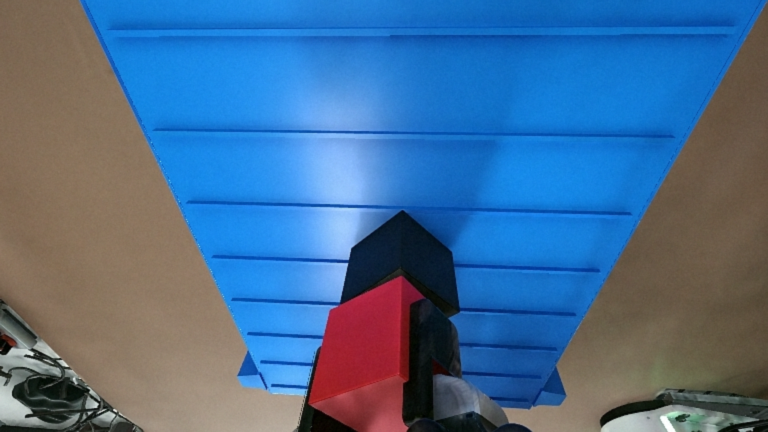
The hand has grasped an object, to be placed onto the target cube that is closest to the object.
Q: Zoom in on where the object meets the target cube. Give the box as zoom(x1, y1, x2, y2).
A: zoom(290, 192, 530, 432)
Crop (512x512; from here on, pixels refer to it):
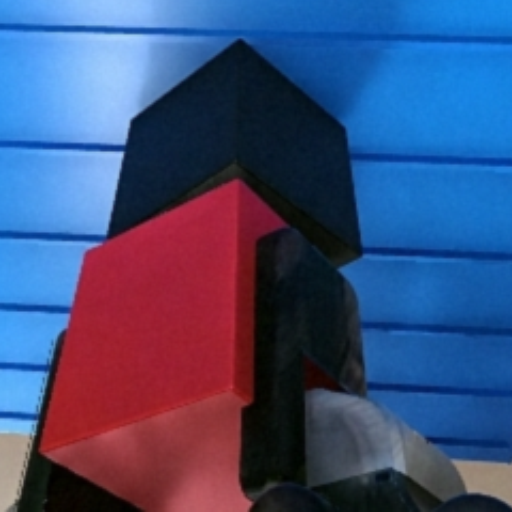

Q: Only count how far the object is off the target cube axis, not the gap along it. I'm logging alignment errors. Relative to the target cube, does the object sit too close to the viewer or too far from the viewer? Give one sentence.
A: It sits too close to the viewer.

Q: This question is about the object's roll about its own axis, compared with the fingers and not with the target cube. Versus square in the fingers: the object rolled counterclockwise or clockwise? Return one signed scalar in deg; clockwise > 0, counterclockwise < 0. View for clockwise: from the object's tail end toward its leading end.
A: 2

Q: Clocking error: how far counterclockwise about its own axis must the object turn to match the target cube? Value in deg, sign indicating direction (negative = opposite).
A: 7

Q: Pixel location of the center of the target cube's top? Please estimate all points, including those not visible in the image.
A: [232, 250]

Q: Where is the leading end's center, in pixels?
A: [218, 267]

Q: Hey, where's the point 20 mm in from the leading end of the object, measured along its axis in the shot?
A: [213, 372]

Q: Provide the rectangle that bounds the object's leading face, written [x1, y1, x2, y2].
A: [83, 175, 352, 340]

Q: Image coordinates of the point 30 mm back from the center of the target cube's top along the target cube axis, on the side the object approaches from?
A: [227, 409]

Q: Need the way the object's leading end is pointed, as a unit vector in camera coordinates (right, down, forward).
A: [0.06, -0.61, 0.79]

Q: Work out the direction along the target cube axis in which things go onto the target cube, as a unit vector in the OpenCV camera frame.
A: [0.07, -0.61, 0.79]

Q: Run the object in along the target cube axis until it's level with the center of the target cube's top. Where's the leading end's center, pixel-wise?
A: [219, 244]

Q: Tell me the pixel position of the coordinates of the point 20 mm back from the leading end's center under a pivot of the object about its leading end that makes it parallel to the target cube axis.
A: [212, 372]
